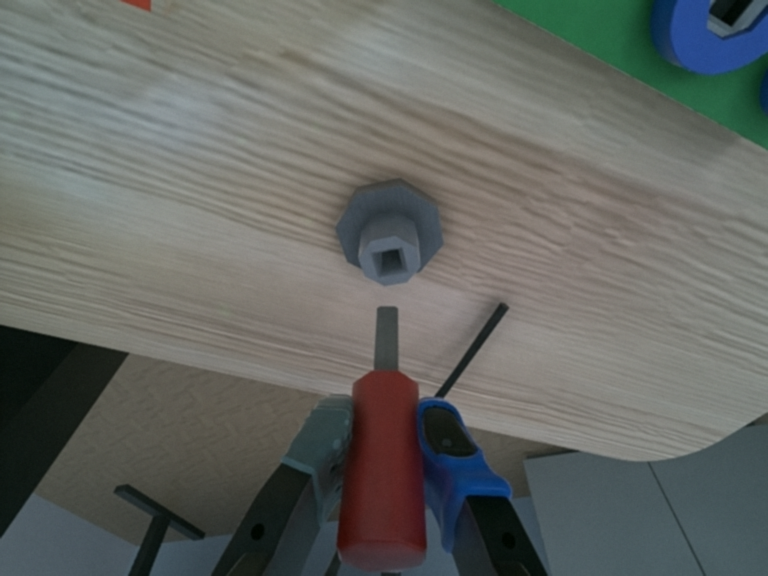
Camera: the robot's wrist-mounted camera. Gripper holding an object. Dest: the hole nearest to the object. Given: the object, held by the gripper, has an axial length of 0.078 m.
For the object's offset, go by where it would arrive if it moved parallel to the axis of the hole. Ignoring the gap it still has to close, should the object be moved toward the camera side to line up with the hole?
Yes
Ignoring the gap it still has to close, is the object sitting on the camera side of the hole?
No
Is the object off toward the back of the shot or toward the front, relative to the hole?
Toward the back
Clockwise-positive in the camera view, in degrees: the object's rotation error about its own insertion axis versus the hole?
12°
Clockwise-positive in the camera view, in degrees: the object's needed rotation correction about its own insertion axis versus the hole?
-12°
